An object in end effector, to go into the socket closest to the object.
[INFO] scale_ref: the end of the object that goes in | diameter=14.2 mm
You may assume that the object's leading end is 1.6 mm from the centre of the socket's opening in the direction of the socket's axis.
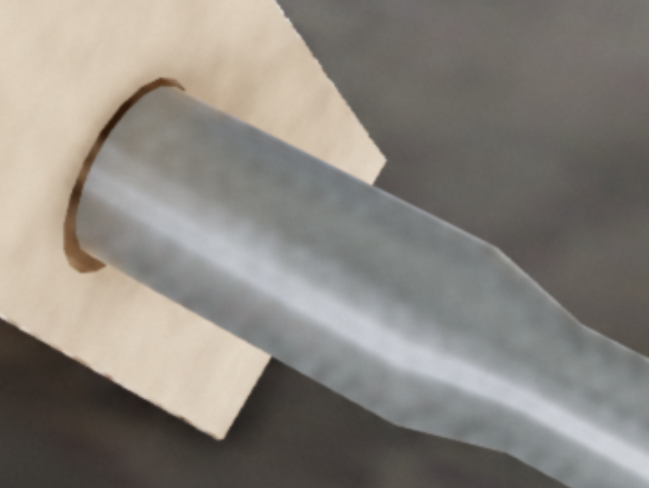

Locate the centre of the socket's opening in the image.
(127, 177)
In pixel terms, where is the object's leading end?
(132, 172)
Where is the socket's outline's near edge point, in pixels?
(86, 156)
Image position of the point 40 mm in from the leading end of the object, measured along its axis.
(596, 416)
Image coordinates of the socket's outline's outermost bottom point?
(78, 272)
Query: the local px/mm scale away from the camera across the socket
5.2
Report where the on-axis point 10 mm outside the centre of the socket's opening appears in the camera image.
(231, 230)
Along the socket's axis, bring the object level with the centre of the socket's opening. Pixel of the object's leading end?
(115, 163)
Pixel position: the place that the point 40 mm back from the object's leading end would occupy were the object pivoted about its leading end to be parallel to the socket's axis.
(600, 409)
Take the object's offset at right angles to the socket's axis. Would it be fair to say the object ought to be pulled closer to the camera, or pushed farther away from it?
pushed
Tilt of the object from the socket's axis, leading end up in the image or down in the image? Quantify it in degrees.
Up, 1°
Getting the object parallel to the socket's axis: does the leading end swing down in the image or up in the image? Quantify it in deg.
Down, 1°
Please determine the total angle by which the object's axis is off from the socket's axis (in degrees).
1°
